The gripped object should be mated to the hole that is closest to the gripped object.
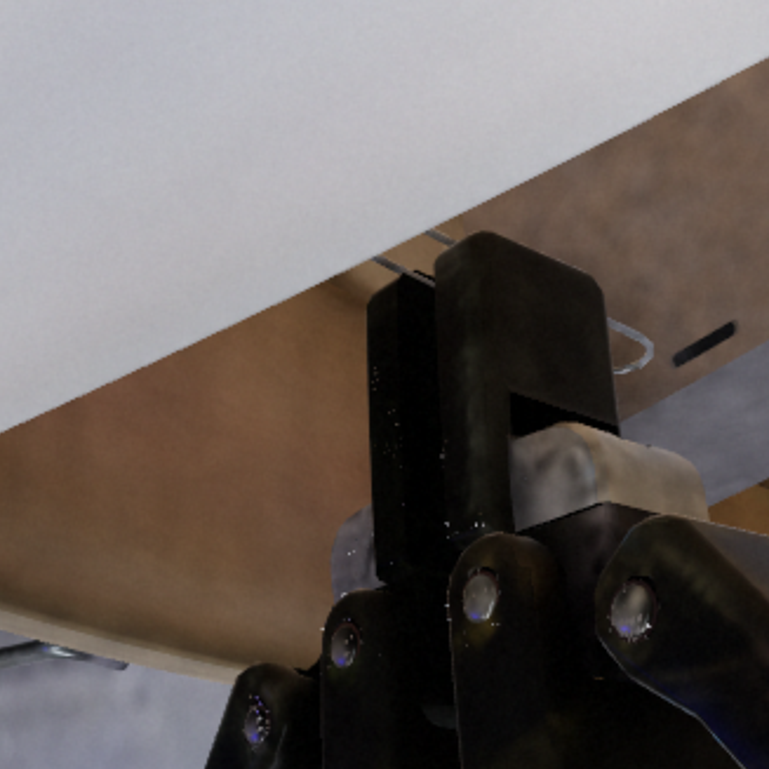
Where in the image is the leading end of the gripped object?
(642, 365)
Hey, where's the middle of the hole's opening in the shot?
(703, 345)
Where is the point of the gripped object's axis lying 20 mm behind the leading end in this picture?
(533, 314)
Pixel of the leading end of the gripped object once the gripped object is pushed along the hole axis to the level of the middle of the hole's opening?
(689, 380)
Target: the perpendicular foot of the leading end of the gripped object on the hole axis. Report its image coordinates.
(656, 328)
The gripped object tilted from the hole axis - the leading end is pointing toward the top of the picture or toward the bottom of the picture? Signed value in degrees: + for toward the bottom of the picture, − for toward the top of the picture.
5
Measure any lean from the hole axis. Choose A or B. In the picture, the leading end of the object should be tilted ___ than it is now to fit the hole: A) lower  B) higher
B
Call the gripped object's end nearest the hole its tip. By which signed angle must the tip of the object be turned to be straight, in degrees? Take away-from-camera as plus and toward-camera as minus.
+4°
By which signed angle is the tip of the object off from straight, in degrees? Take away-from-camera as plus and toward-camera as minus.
-4°
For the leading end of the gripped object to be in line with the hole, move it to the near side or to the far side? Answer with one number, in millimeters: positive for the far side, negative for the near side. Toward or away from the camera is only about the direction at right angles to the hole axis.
-0.3
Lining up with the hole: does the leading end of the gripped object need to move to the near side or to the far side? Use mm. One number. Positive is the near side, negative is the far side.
0.3
